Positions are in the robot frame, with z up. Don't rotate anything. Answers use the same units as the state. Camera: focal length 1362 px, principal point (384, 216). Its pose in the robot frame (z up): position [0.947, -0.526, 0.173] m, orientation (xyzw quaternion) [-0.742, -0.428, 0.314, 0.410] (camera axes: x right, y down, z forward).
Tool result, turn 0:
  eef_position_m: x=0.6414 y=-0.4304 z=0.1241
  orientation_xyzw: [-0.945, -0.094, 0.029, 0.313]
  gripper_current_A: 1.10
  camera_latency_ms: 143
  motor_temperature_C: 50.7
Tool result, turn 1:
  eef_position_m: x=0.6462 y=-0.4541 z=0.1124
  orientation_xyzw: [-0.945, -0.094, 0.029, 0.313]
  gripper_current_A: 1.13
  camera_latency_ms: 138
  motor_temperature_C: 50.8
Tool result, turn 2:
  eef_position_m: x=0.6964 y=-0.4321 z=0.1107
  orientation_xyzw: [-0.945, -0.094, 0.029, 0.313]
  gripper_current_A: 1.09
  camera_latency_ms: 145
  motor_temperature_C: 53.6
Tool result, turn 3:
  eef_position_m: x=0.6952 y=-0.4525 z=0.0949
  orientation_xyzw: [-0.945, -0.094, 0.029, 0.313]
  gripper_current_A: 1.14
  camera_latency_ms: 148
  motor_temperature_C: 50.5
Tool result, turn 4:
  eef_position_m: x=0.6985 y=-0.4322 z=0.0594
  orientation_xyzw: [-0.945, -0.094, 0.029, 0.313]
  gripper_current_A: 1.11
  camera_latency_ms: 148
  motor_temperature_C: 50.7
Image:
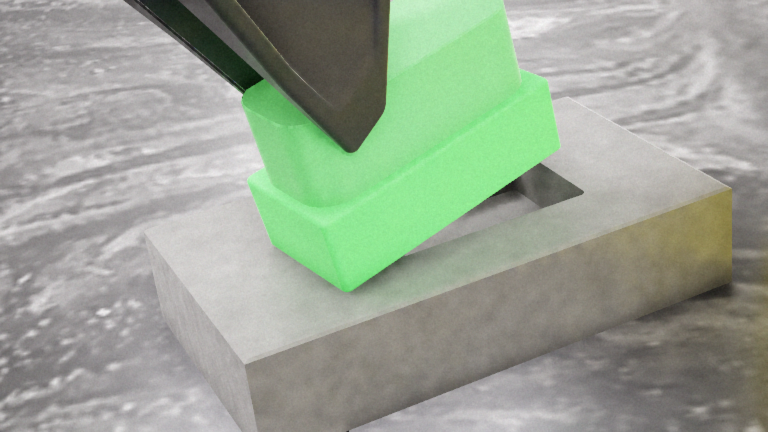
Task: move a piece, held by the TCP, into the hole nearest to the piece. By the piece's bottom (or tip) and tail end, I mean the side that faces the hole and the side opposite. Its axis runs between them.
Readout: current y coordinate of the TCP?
-0.4322

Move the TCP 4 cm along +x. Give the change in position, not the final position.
x=0.0400 y=0.0000 z=0.0000
